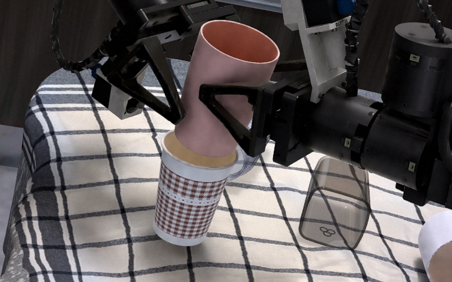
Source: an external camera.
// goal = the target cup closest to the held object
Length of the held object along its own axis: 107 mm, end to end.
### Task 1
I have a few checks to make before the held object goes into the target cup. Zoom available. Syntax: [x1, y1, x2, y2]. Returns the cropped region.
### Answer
[110, 20, 310, 220]
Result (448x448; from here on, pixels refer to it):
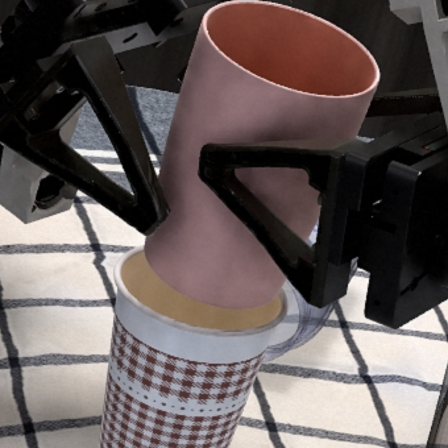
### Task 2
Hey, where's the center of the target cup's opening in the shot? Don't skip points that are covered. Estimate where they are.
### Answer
(201, 285)
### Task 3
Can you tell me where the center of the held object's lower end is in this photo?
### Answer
(211, 269)
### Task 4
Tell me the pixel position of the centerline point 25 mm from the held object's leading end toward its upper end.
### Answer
(229, 219)
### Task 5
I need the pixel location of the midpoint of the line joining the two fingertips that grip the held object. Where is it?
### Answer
(255, 137)
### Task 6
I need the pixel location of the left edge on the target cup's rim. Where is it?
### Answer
(120, 265)
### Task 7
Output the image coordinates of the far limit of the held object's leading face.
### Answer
(220, 235)
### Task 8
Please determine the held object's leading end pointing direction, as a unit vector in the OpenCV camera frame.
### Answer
[-0.30, 0.81, 0.50]
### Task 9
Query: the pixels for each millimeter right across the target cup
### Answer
2.4
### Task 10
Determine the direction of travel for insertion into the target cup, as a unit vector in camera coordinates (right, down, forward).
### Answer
[-0.22, 0.86, 0.46]
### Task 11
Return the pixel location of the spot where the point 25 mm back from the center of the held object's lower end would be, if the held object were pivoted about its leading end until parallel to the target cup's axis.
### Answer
(224, 216)
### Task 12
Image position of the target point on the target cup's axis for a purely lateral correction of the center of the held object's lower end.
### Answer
(205, 269)
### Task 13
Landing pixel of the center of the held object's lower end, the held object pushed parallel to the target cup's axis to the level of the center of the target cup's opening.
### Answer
(207, 285)
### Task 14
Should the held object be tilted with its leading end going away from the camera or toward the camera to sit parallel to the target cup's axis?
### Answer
toward
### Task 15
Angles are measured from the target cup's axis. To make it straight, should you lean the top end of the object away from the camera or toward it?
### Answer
away
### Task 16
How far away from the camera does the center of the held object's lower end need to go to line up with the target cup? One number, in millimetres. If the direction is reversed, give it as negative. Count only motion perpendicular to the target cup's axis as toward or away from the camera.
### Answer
-1.7
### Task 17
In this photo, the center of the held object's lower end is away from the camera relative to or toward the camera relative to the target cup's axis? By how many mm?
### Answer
away, 1.7 mm
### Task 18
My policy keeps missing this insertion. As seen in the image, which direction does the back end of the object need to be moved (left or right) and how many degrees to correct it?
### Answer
Left, 5 degrees
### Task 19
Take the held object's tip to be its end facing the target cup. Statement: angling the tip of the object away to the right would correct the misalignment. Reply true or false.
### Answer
true
